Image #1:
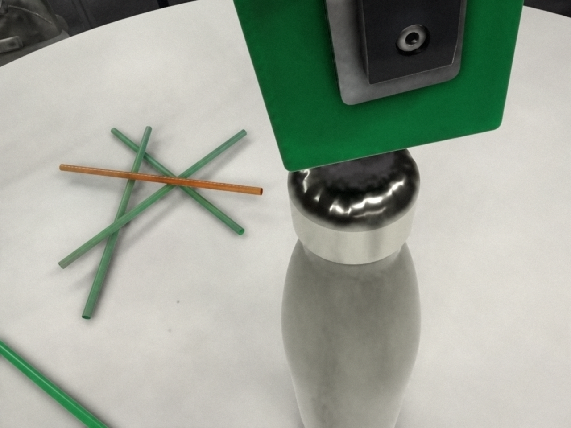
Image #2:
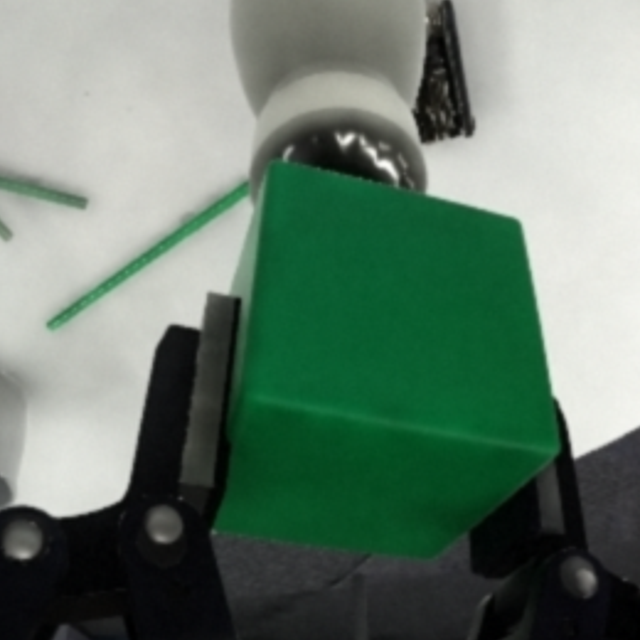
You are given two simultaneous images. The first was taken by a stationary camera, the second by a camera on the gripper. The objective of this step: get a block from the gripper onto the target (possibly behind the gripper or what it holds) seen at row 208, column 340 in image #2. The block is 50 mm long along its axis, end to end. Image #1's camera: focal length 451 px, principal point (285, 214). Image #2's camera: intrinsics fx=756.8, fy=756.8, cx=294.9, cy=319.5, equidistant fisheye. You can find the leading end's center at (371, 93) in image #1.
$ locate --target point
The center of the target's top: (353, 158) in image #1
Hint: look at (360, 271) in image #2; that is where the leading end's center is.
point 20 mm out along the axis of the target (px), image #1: (354, 106)
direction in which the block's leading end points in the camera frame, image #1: [0.22, 0.63, 0.74]
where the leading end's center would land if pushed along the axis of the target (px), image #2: (354, 197)

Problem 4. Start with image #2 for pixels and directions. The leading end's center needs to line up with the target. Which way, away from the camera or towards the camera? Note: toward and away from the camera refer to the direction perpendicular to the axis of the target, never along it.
away
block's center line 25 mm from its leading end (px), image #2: (360, 374)
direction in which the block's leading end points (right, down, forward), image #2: [0.05, -0.79, 0.61]
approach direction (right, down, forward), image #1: [0.10, 0.64, 0.76]
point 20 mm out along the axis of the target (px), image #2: (343, 266)

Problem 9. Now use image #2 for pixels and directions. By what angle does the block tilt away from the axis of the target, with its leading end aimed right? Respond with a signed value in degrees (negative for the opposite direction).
3

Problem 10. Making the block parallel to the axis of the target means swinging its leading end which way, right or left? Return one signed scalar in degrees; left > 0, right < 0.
3

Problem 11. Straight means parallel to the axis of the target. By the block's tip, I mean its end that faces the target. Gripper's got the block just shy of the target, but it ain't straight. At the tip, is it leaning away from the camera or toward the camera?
Toward

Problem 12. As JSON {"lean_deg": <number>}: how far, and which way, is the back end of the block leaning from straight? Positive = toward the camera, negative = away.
{"lean_deg": -6}
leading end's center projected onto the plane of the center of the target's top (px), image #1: (367, 162)
